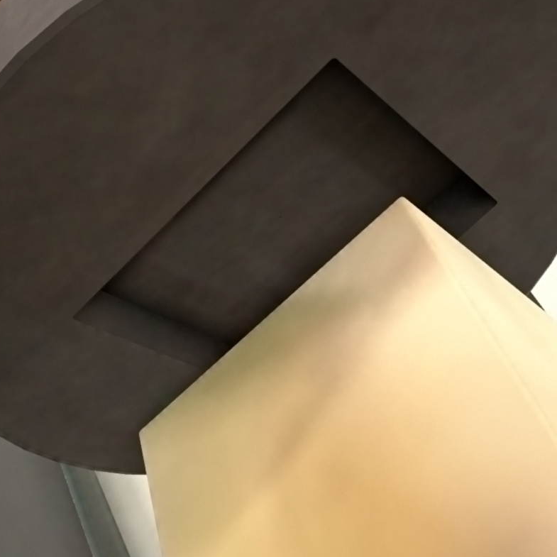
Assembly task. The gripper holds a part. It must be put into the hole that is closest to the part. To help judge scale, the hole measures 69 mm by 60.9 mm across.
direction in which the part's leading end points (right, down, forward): [-0.32, -0.60, 0.74]

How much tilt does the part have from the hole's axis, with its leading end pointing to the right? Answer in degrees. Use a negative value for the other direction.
3

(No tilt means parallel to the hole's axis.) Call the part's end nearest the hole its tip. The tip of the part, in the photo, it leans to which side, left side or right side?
right
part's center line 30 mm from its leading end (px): (420, 499)
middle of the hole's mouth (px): (301, 256)
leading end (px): (361, 373)

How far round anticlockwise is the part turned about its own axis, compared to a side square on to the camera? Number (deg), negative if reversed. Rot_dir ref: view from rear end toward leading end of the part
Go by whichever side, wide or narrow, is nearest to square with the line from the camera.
24
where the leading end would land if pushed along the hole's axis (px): (325, 305)

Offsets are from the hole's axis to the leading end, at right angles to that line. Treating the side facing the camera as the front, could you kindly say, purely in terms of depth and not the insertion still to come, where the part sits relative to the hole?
Behind it

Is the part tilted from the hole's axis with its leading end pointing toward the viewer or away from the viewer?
away

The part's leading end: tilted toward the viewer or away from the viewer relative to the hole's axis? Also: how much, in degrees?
away, 4 deg
